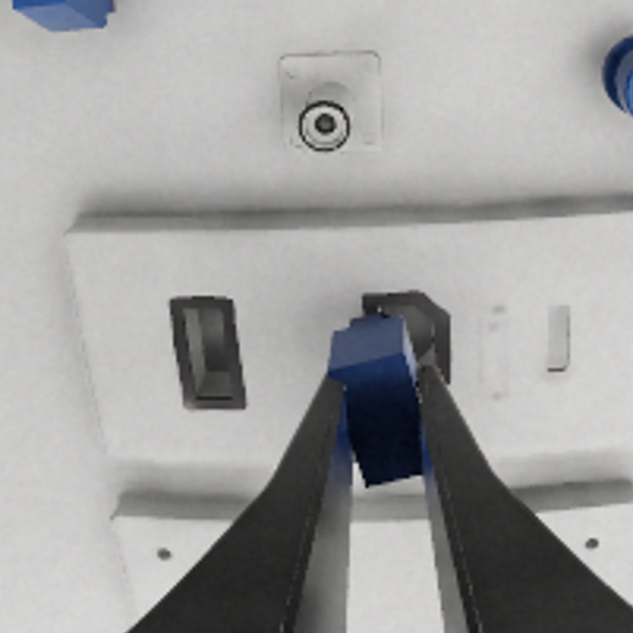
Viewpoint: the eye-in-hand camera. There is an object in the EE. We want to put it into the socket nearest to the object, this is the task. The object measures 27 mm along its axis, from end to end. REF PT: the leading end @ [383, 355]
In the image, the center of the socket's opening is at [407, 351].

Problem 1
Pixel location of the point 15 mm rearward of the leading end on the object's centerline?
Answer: [384, 390]
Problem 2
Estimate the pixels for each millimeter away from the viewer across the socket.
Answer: 4.7
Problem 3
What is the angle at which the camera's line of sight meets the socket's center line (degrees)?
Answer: 29°
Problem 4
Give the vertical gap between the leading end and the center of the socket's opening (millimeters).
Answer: 2.0 mm
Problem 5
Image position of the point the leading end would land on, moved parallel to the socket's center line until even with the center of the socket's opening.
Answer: [383, 350]
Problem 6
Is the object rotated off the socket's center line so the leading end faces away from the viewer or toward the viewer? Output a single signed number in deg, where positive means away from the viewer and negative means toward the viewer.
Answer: +7
